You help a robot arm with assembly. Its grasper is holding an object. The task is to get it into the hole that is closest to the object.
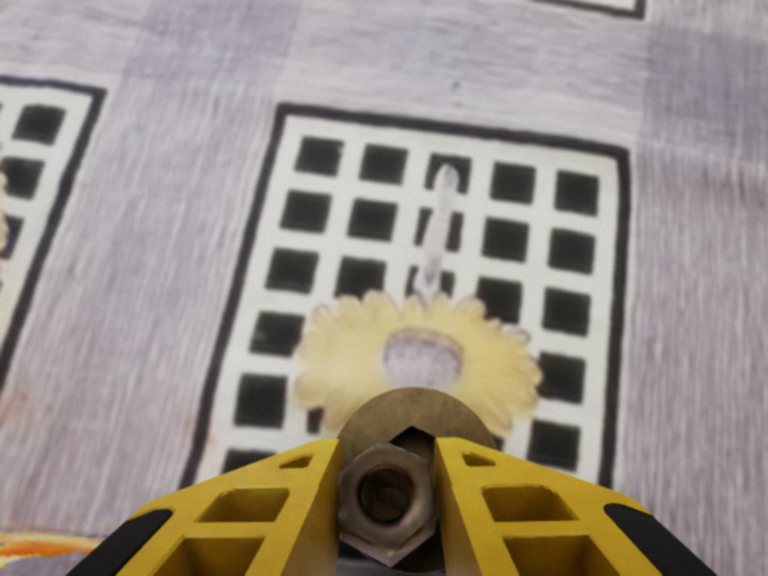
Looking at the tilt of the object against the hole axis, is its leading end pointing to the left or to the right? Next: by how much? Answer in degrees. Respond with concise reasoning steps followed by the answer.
Leading end at (387, 510)
10 mm back along its center line: (386, 496)
If it were straight, that would be at (387, 523)
The difference has a component of 0.9 px to the left
At about 5.18 px/mm, that's 0.9 / 5.18 = 0.2 mm
Its back end leans asin(0.2 / 10) = 1° that way, so its leading end points to the right
Answer: right, 1°
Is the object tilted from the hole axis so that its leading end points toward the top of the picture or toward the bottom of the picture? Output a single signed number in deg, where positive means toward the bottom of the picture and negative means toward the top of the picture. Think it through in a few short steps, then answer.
Leading end at (387, 510)
10 mm back along its center line: (386, 496)
If it were straight, that would be at (387, 523)
The difference has a component of 25.4 px toward the top of the picture
At about 5.65 px/mm, that's 25.4 / 5.65 = 4.5 mm
Its back end leans asin(4.5 / 10) = 27° that way, so its leading end points toward the bottom of the picture
Answer: 27
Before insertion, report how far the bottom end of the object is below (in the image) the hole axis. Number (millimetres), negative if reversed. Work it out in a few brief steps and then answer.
Leading end at (387, 510), hole at (415, 476)
Gap along the axis ≈ 5.1 mm
Pushed straight in, it lands at (387, 505)
Its miss has a component of 28.5 px toward the bottom of the picture
Scale that way ≈ 4.8 px/mm
Offset = 28.5 / 4.8 = 5.9 mm
Answer: 5.9
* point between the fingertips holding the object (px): (386, 457)
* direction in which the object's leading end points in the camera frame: [0.03, 0.65, 0.76]
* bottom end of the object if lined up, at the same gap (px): (416, 480)
